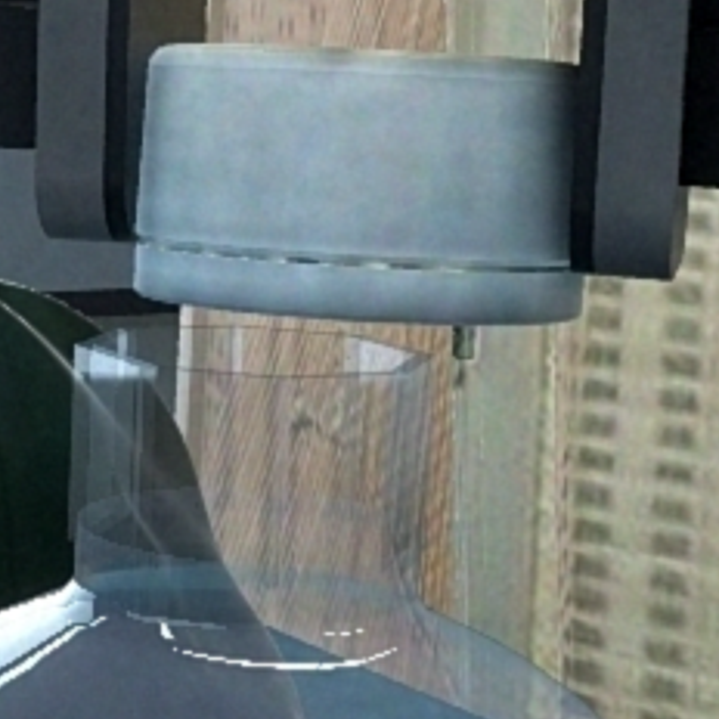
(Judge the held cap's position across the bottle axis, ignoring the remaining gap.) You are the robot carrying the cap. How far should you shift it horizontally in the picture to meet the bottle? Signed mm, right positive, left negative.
-7.0 mm
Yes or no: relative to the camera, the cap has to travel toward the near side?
No
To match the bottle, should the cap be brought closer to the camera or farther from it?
Farther
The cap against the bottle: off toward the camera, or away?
toward the camera
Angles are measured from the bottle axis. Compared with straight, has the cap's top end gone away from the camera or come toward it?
Away
